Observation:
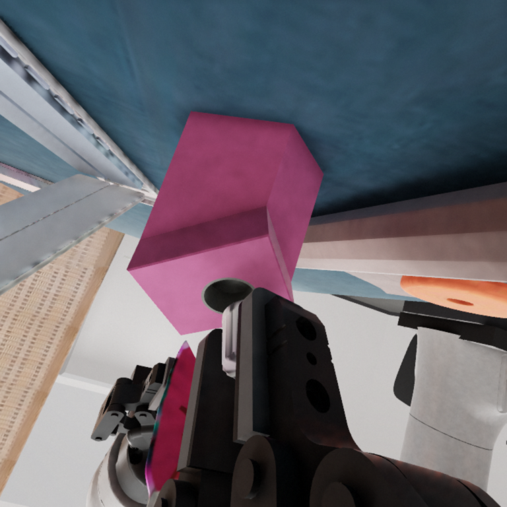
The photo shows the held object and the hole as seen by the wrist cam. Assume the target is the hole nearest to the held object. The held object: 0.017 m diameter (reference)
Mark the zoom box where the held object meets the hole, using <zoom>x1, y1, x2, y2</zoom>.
<zoom>150, 210, 330, 390</zoom>
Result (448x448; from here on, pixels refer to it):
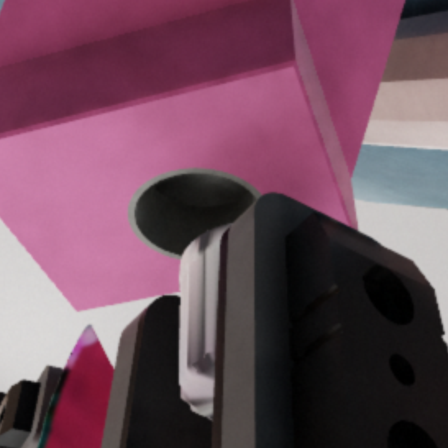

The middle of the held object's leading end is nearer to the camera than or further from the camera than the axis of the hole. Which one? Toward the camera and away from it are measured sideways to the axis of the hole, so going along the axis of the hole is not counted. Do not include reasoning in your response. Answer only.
Nearer

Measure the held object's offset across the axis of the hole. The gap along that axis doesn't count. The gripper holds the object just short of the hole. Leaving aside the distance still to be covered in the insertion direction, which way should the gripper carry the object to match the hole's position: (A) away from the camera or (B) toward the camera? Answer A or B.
A

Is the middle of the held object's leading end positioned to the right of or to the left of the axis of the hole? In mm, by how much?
Right, 6.8 mm

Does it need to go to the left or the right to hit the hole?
left

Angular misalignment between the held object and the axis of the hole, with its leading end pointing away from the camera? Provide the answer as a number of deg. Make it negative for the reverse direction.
+4.6

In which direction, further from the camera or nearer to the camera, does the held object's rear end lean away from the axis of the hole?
Nearer

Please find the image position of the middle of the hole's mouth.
(199, 217)

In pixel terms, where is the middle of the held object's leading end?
(245, 268)

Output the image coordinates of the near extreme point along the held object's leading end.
(248, 222)

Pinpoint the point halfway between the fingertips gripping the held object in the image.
(257, 334)

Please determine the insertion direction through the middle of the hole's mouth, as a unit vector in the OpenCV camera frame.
[-0.01, -0.65, 0.76]

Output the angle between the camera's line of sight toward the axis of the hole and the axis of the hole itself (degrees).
49.4°

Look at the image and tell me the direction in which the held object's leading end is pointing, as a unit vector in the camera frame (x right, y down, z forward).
[-0.03, -0.59, 0.81]

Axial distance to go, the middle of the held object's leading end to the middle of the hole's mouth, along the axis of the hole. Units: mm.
14.1 mm

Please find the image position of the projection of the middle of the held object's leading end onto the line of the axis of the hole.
(193, 297)

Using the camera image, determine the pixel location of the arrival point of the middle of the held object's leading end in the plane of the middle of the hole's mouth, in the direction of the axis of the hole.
(245, 189)
